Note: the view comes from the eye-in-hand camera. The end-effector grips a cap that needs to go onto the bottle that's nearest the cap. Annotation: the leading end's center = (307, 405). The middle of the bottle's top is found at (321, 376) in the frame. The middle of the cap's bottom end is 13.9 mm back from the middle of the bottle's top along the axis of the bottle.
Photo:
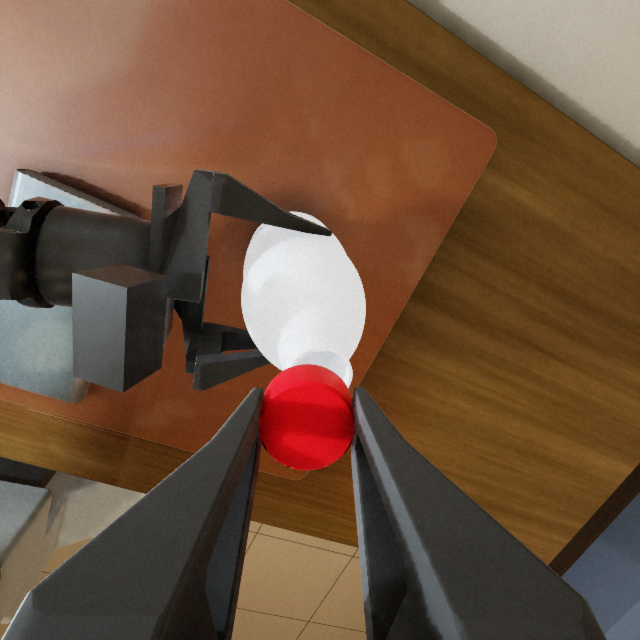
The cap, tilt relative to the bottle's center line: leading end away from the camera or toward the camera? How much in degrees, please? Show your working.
If it were straight, the cap would be seen about 34° from end-on
It's seen about 26° from end-on
Its rear end leans 34 - 26 = 8° toward the camera, so its leading end points away from the camera
=> 8° away
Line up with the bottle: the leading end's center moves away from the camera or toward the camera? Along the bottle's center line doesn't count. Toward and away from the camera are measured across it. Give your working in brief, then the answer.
Leading end at (307, 405), bottle at (321, 376)
Gap along the axis ≈ 13.9 mm
Pushed straight on, it lands at (304, 385)
Its miss has a component of 5.3 px away from the camera
Scale that way ≈ 2.27 px/mm
Offset = 5.3 / 2.27 = 2.3 mm
=> toward
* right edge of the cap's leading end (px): (351, 398)
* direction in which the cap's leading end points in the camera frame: [-0.03, -0.23, 0.97]
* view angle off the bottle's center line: 30°
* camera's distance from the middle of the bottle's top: 14.2 cm
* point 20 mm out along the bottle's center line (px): (328, 406)
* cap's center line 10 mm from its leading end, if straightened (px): (309, 423)
